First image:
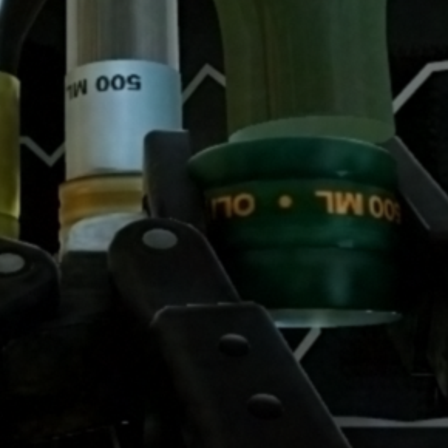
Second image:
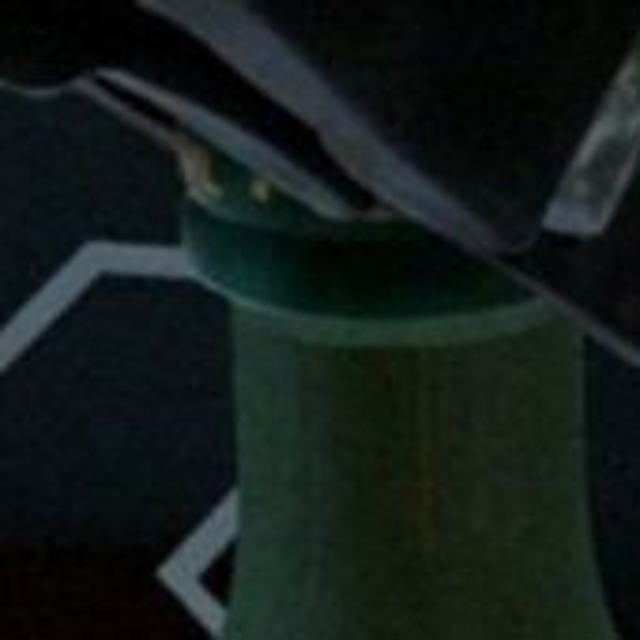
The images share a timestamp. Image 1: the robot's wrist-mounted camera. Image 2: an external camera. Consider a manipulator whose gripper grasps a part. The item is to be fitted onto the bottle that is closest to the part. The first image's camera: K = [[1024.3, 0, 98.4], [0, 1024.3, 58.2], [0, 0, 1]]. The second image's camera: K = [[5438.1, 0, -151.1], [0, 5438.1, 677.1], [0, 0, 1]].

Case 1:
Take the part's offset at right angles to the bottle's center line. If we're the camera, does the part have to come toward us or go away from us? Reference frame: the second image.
away from us
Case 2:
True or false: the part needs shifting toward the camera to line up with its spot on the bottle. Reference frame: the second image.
False
